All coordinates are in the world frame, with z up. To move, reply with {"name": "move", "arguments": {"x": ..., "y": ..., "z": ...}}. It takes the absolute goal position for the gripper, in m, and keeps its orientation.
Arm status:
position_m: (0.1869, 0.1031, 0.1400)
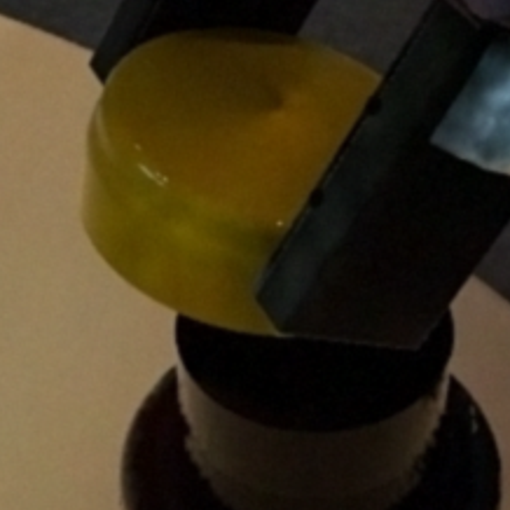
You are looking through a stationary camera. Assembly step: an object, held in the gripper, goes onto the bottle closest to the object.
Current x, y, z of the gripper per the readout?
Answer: (0.1869, 0.1031, 0.1400)
